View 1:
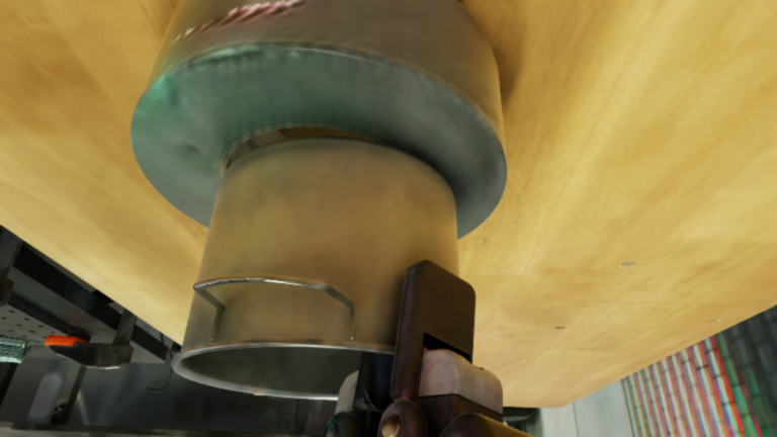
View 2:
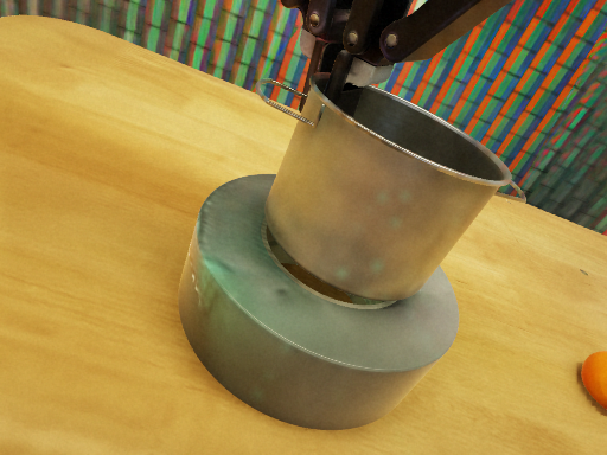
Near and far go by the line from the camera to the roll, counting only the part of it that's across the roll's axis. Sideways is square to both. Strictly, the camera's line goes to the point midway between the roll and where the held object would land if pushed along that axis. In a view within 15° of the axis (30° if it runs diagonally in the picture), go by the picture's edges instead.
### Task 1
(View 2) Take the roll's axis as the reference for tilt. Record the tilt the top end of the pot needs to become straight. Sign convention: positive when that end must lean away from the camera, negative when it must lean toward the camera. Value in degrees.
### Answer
-2°

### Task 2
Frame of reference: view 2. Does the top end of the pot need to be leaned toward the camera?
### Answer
Yes

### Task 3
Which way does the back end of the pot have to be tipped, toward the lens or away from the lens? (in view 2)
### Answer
Toward the lens

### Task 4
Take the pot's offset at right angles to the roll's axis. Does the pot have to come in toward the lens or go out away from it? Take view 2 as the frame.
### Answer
in

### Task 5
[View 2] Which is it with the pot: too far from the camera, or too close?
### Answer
Too far from the camera, 6.7 mm.

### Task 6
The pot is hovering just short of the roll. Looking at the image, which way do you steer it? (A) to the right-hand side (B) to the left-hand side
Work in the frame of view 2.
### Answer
B

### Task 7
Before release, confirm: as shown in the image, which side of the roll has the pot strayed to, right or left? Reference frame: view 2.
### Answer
Right
